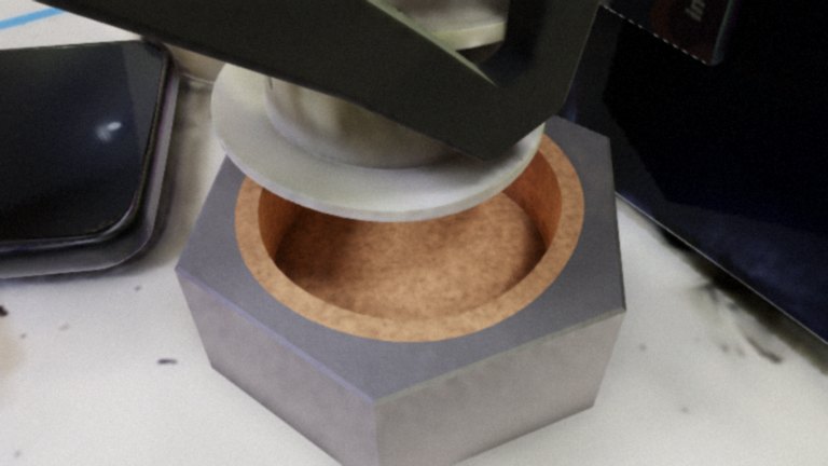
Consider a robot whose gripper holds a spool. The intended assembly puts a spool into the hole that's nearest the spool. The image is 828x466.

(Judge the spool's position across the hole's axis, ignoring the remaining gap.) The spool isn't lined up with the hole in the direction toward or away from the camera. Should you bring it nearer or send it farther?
Nearer
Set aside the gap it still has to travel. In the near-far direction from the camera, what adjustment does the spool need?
Move it nearer the camera.
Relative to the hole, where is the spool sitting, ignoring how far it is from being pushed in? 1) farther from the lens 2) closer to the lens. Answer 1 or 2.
1
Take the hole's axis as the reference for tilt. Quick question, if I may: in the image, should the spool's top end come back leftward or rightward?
It should come back 5° leftward.
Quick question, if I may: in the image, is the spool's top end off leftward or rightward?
It is off 5° rightward.
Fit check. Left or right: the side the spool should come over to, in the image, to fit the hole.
Right
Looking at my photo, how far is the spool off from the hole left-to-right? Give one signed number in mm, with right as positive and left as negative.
-5 mm
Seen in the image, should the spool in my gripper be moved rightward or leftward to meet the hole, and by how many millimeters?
Rightward, 5 mm
